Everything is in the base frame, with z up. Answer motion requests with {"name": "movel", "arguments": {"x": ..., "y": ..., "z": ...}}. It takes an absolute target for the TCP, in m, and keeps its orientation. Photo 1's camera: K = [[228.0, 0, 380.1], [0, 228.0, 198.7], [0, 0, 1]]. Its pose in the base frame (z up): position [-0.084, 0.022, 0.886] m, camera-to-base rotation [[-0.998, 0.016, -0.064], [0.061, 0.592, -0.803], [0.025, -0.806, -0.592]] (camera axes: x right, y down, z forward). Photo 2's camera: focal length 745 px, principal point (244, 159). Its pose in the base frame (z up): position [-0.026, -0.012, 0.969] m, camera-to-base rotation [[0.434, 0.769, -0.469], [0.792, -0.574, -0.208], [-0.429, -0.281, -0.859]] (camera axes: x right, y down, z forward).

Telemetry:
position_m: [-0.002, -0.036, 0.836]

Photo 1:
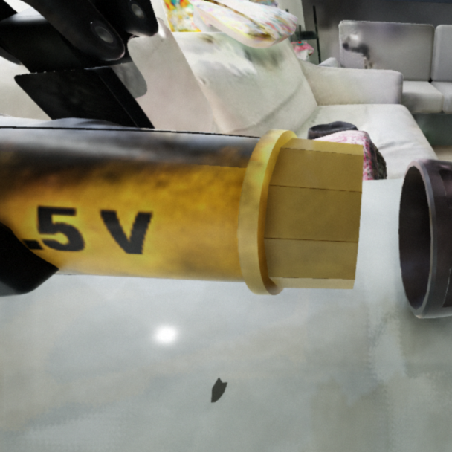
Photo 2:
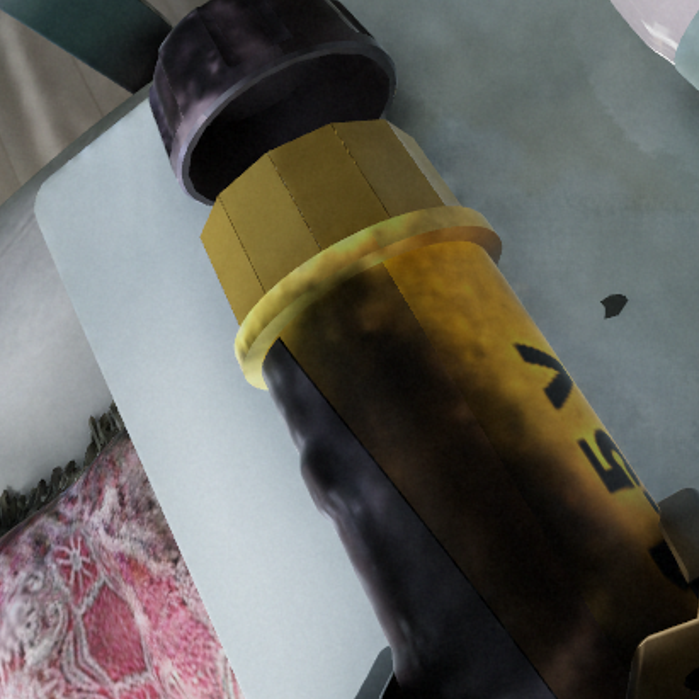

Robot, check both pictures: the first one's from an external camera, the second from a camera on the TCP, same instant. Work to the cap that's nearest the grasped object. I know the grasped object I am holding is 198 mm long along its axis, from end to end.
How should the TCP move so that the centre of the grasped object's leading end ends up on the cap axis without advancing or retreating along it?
{"name": "movel", "arguments": {"x": -0.002, "y": -0.033, "z": 0.830}}
